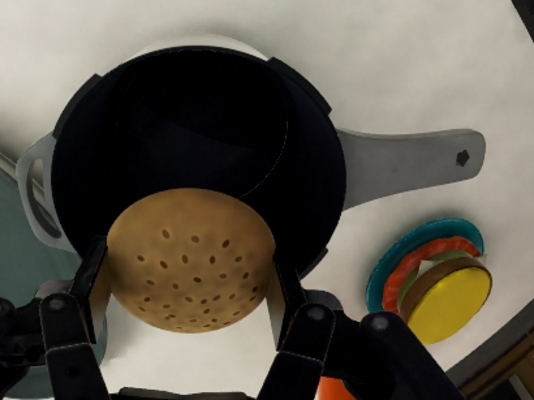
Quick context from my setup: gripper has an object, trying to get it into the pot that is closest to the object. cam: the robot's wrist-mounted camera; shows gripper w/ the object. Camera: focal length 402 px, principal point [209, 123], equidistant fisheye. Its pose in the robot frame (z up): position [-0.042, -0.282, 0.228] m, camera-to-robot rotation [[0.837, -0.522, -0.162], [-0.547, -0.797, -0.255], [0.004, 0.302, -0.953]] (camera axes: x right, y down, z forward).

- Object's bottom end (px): [190, 259]
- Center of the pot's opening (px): [197, 200]
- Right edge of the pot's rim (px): [340, 205]
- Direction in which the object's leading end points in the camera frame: [0.02, -0.38, 0.92]
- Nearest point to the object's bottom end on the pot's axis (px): [197, 205]
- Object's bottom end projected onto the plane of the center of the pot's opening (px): [190, 253]
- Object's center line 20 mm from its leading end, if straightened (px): [187, 293]

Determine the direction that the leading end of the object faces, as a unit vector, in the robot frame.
[0.06, 0.06, -1.00]

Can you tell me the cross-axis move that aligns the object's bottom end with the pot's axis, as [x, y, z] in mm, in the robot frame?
[16.0, 18.7, 0.0]

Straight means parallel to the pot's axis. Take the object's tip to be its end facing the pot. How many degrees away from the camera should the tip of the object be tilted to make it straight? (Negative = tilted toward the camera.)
5°

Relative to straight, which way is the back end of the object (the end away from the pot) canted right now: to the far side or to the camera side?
Far side

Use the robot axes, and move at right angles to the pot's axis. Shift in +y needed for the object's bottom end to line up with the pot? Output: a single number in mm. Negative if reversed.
18.7

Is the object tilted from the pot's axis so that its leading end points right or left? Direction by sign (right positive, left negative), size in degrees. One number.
1

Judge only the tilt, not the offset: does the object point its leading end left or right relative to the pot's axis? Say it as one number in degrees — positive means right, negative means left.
1

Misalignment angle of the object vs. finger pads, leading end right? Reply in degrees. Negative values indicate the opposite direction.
2

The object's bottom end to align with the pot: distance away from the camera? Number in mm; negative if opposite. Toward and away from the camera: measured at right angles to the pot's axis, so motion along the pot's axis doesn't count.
-24.6

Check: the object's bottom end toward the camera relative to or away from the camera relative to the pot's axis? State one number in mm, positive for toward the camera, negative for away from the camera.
-24.6
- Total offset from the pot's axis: 24.6 mm
